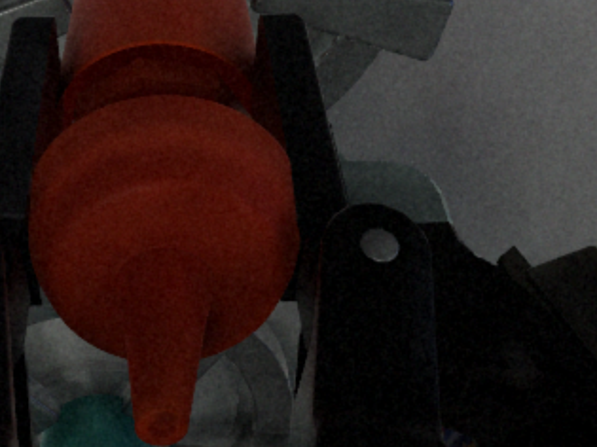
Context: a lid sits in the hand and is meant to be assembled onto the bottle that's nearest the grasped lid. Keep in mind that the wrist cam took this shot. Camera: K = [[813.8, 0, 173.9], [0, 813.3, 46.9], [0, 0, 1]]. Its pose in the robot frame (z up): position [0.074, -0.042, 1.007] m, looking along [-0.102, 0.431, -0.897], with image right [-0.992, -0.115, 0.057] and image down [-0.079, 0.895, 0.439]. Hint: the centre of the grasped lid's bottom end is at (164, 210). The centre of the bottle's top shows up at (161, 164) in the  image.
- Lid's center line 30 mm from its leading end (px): (173, 402)
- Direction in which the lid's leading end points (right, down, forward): [-0.04, -0.44, 0.90]
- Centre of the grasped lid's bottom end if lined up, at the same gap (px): (166, 227)
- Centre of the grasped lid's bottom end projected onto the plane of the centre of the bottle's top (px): (159, 148)
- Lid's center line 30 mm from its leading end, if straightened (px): (178, 403)
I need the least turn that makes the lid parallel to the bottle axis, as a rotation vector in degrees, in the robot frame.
[0, -1, 0]
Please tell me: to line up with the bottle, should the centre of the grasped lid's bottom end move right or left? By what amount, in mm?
Right, 0.1 mm
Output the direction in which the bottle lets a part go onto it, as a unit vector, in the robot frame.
[0.00, 0.00, -1.00]
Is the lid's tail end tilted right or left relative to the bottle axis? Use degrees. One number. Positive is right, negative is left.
-1
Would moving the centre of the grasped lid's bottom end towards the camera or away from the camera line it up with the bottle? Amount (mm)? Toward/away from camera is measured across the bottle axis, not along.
Away, 2.7 mm
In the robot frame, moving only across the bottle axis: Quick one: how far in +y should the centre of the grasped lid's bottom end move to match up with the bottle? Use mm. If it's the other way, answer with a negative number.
+2.6
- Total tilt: 1°
